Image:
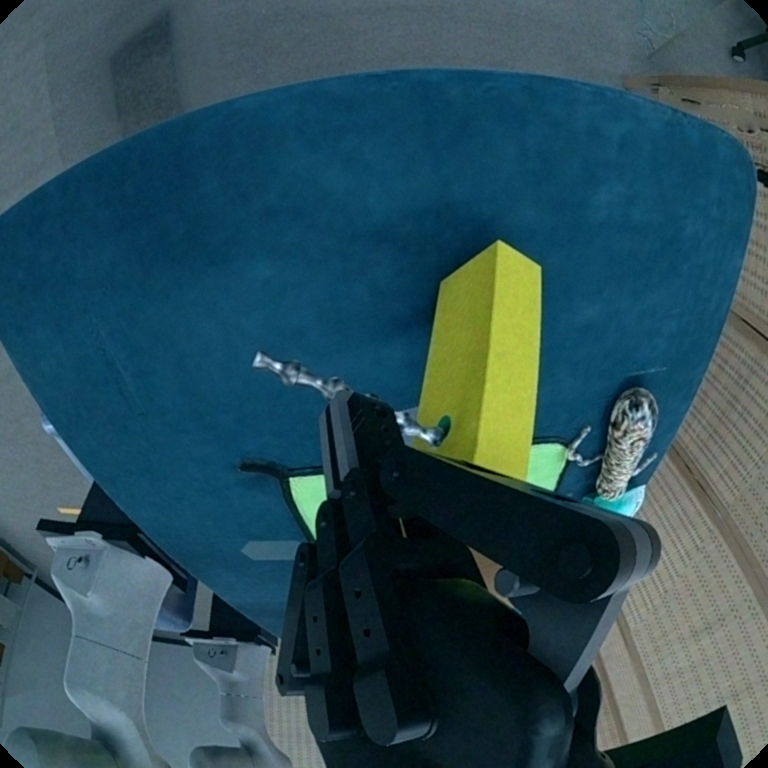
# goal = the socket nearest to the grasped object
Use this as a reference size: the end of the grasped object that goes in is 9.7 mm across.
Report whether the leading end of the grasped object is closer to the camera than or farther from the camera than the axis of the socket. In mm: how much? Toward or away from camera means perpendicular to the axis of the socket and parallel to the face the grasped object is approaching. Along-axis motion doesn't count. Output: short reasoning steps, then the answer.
Leading end at (437, 438), socket at (443, 427)
Gap along the axis ≈ 7.2 mm
Pushed straight in, it lands at (450, 442)
Its miss has a component of 11.2 px closer to the camera
Scale that way ≈ 1.16 px/mm
Offset = 11.2 / 1.16 = 9.7 mm
Answer: Closer, 9.7 mm
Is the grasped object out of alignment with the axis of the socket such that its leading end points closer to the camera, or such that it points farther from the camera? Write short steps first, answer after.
Leading end at (437, 438)
50 mm back along its center line: (336, 395)
If it were straight, that would be at (329, 407)
The difference has a component of 2.0 px closer to the camera
At about 0.61 px/mm, that's 2.0 / 0.61 = 3.3 mm
Its tail end leans asin(3.3 / 50) = 4° that way, so its leading end points farther from the camera
Answer: Farther
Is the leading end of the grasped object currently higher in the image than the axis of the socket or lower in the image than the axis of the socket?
Lower
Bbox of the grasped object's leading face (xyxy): [430, 428, 445, 449]
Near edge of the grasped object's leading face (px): (443, 440)
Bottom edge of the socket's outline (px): (440, 438)
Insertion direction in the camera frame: [0.89, 0.29, 0.35]
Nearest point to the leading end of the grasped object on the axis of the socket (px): (430, 423)
